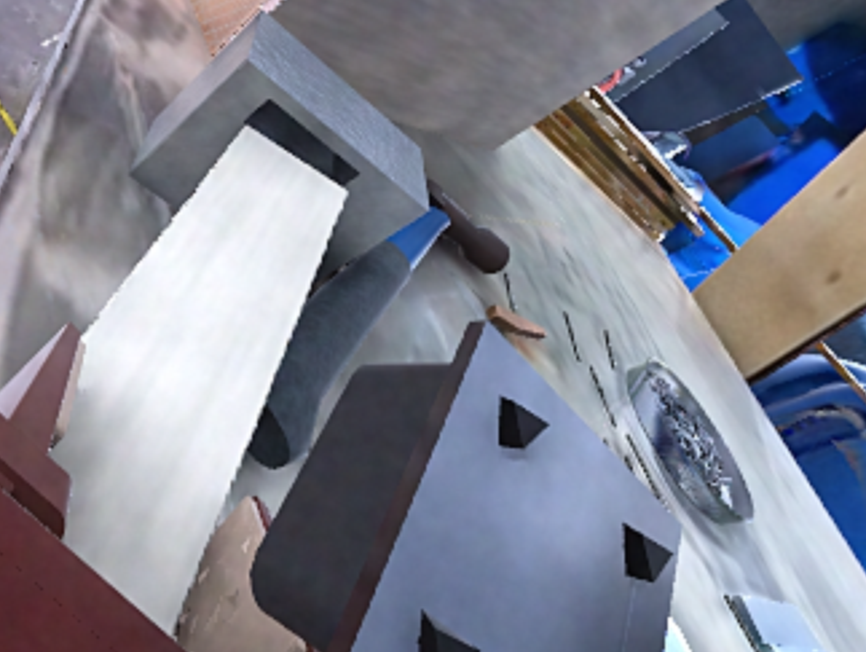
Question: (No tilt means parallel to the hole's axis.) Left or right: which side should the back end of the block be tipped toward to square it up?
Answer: Right
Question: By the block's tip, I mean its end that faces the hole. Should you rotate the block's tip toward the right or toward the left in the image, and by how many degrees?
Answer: Toward the left, 13°
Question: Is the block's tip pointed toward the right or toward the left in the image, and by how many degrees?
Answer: Toward the right, 13°
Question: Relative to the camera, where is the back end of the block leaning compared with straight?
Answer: Toward the camera
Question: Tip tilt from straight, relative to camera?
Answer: 4° away from the camera.
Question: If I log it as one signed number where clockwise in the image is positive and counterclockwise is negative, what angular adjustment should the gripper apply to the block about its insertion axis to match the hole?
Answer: 15°
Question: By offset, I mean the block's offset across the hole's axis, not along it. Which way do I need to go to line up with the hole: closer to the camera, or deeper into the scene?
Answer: Closer to the camera.
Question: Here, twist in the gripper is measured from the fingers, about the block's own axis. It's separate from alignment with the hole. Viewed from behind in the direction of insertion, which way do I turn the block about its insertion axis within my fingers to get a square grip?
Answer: Clockwise
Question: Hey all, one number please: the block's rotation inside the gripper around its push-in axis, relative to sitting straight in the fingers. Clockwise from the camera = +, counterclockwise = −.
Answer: -16°
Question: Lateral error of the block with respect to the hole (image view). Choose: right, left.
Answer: Left
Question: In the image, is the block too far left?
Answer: Yes
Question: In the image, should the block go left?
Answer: No
